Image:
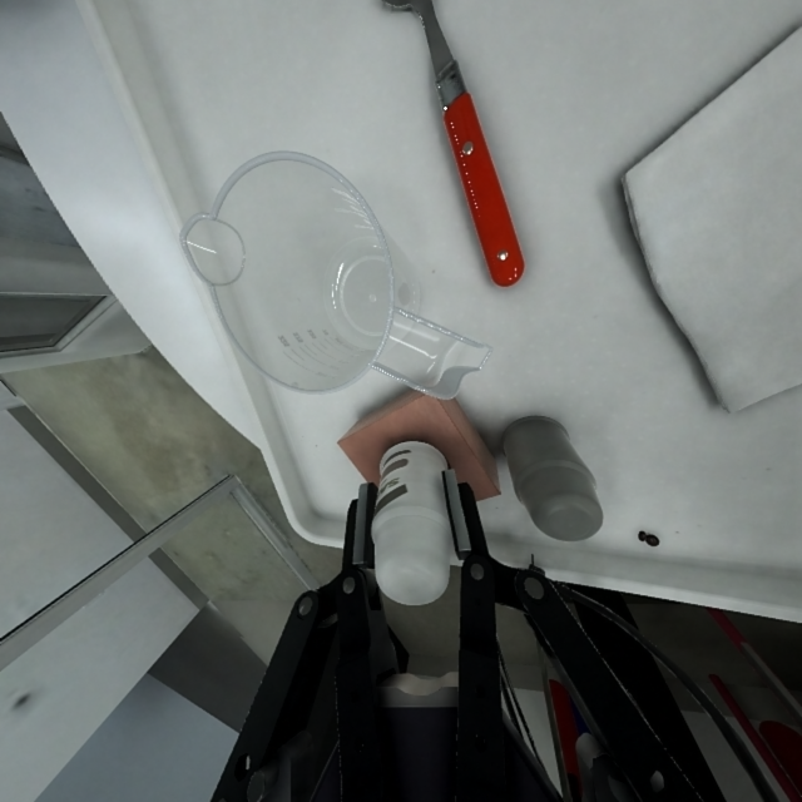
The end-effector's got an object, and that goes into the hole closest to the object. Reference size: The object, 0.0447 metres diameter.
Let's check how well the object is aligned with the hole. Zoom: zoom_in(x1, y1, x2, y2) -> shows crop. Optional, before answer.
zoom_in(220, 350, 530, 660)
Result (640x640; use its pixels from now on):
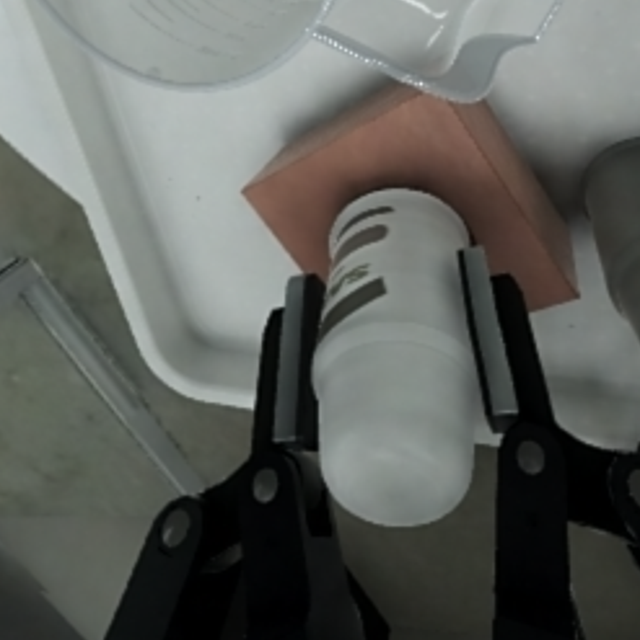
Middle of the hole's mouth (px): (404,249)
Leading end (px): (399,244)
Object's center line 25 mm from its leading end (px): (398,303)
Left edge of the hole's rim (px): (337,223)
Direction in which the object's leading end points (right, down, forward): [0.06, -0.39, 0.92]
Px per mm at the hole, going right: 3.0
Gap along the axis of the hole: 6.7 mm
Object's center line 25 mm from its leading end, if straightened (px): (379,300)
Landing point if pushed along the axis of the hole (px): (403,232)
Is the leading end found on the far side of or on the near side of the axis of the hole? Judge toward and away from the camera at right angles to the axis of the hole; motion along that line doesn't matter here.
Near side
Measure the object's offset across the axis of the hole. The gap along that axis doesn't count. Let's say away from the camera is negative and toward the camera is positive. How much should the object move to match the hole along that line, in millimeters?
-6.7 mm
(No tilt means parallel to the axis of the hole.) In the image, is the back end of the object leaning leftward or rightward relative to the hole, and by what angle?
Rightward, 12°
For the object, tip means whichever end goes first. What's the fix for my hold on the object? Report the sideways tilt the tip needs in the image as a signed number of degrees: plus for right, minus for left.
12°
